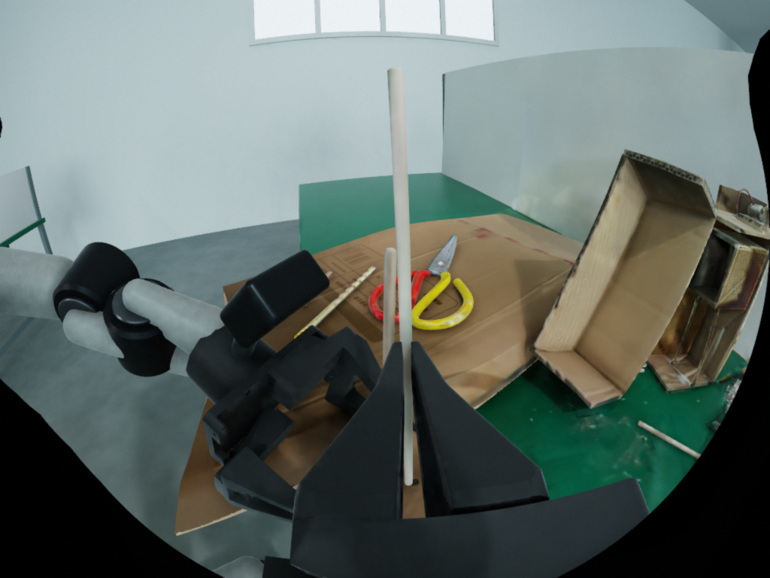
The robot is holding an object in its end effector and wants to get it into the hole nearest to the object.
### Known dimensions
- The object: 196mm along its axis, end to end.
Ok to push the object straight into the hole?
Not yet. Move the object 3.6 mm right and 2.1 mm away from the camera. Then slide it straight in.

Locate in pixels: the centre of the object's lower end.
(408, 482)

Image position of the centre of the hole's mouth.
(414, 482)

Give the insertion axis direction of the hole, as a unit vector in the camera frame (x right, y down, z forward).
[0.04, 0.88, 0.48]

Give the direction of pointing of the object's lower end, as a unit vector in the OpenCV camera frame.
[0.05, 0.88, 0.48]

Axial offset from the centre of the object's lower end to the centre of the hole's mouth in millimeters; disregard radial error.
2.6 mm

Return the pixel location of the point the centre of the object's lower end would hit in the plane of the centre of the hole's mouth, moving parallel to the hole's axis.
(408, 484)
